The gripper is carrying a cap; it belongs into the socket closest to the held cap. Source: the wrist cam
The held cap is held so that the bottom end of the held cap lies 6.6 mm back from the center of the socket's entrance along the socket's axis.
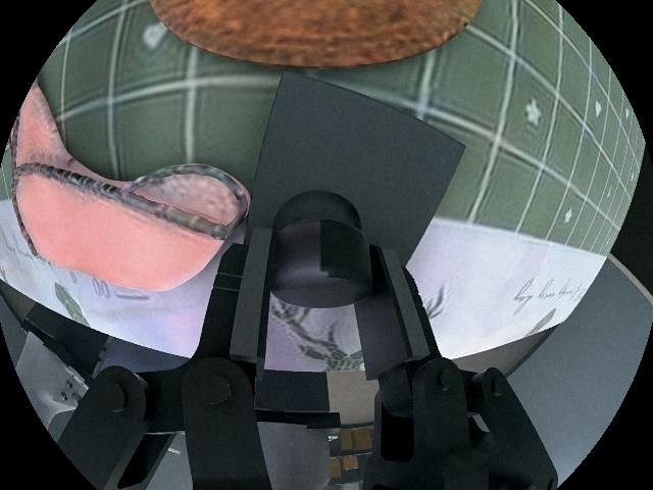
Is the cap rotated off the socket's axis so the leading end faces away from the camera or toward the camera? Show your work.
Leading end at [320, 244]
10 mm back along its center line: [320, 272]
If it were straight, that would be at [322, 262]
The difference has a component of 11.8 px away from the camera
At about 2.7 px/mm, that's 11.8 / 2.7 = 4.4 mm
Its tail end leans asin(4.4 / 10) = 26° that way, so its leading end points toward the camera
Answer: Toward

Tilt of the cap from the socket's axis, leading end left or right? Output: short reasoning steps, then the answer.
Leading end at [320, 244]
10 mm back along its center line: [320, 272]
If it were straight, that would be at [322, 262]
The difference has a component of 2.8 px left
At about 3.43 px/mm, that's 2.8 / 3.43 = 0.8 mm
Its tail end leans asin(0.8 / 10) = 5° that way, so its leading end points right
Answer: Right

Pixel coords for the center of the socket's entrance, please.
[317, 233]

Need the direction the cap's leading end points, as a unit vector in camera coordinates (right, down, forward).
[-0.02, -0.85, 0.52]

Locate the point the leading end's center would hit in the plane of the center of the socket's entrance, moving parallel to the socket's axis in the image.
[319, 233]
